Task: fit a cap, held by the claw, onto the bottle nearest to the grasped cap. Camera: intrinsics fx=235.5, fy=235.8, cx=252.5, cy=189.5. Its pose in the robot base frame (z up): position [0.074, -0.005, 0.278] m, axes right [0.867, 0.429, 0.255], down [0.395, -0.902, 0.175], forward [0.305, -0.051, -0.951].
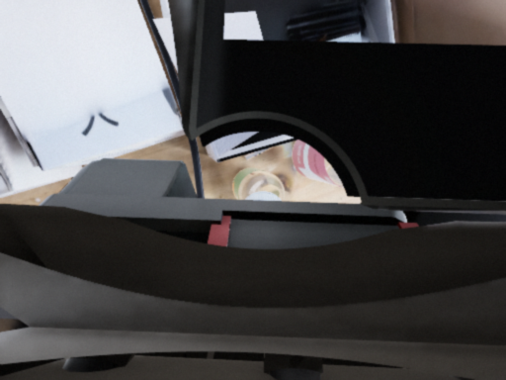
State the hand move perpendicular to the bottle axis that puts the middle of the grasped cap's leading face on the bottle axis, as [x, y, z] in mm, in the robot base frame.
[20.1, 8.6, 0.0]
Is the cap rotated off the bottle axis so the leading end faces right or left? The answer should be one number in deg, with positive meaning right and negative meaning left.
+15.7
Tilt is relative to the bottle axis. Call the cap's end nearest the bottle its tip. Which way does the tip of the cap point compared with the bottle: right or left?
Right
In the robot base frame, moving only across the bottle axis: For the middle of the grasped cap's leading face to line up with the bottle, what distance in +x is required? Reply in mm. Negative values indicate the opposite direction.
+20.1
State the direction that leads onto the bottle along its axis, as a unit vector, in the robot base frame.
[0.00, 0.00, -1.00]
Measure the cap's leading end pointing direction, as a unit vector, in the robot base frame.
[0.23, 0.15, -0.96]
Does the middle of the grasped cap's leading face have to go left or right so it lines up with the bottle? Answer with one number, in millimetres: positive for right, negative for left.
+21.9
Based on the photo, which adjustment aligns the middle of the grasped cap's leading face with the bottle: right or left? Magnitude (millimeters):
21.9 mm right
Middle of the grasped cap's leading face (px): (262, 213)
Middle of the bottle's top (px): (277, 203)
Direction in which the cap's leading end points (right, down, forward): [0.02, -0.21, 0.98]
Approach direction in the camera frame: [-0.25, -0.17, 0.95]
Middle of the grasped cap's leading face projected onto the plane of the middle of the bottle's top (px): (251, 203)
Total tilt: 15.8°
